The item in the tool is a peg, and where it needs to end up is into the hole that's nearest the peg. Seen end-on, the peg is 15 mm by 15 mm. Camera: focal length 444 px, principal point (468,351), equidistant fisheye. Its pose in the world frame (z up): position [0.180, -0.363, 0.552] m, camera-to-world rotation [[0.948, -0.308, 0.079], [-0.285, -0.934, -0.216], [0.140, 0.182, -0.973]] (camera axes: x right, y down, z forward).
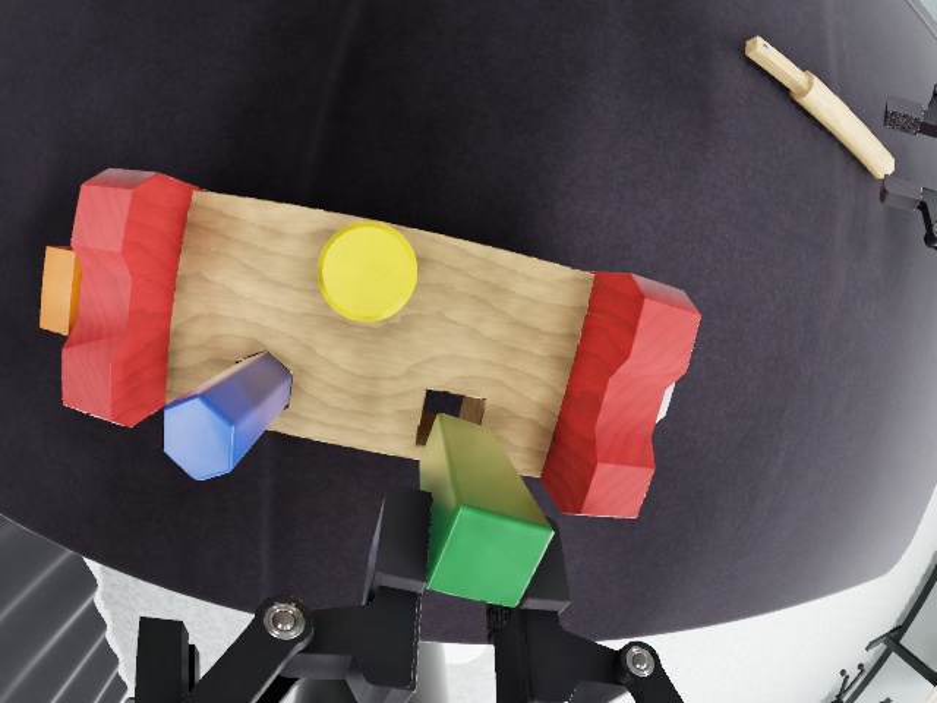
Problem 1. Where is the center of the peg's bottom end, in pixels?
(455,447)
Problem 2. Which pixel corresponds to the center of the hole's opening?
(450,422)
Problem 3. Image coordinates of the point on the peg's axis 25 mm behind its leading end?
(466,485)
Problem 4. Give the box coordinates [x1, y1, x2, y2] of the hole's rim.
[414, 388, 485, 454]
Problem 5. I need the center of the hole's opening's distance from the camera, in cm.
11.6 cm
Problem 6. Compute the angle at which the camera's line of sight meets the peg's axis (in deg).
19
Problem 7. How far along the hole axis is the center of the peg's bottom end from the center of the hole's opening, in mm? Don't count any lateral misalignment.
5.0 mm
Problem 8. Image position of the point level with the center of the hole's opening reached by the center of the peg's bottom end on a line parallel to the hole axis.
(453,439)
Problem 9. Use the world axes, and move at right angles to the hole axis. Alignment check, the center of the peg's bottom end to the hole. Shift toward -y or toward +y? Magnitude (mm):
4.9 mm +y
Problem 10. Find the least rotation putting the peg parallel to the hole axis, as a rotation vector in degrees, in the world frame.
[5, 0, 0]
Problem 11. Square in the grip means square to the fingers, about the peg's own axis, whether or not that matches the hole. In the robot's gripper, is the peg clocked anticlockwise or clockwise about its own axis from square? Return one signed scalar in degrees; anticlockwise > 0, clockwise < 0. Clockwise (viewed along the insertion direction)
-5
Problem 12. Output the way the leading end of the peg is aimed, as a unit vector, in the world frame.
[0.00, -0.09, -1.00]
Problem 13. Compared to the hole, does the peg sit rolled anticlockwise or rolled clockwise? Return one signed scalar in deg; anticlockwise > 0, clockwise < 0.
-8
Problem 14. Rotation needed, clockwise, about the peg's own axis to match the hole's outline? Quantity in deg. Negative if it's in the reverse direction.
-8
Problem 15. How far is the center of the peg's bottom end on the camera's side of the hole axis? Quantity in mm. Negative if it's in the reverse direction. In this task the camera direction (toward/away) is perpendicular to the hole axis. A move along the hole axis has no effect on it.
-4.9
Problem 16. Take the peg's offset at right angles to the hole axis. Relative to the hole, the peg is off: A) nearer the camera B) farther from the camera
B
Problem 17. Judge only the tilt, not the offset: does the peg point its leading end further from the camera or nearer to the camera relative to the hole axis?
further
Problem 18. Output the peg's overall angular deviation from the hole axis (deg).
5
